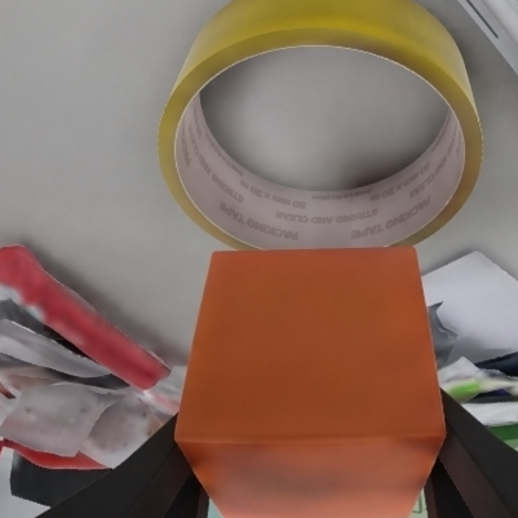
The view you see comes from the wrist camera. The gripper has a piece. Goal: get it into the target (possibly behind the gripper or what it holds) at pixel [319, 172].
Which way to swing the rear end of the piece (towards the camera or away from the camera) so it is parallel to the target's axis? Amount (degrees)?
away, 9°
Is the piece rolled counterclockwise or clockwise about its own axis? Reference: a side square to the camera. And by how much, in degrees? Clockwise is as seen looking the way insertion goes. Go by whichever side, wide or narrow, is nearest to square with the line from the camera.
counterclockwise, 1°
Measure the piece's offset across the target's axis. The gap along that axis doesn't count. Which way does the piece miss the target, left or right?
right
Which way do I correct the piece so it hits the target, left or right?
left
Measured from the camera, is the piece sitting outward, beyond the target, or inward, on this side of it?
Outward
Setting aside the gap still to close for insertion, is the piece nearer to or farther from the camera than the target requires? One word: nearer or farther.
farther
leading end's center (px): (315, 315)
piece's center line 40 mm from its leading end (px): (317, 453)
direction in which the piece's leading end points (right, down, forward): [0.00, -0.66, 0.76]
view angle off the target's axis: 43°
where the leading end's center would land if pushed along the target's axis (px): (320, 233)
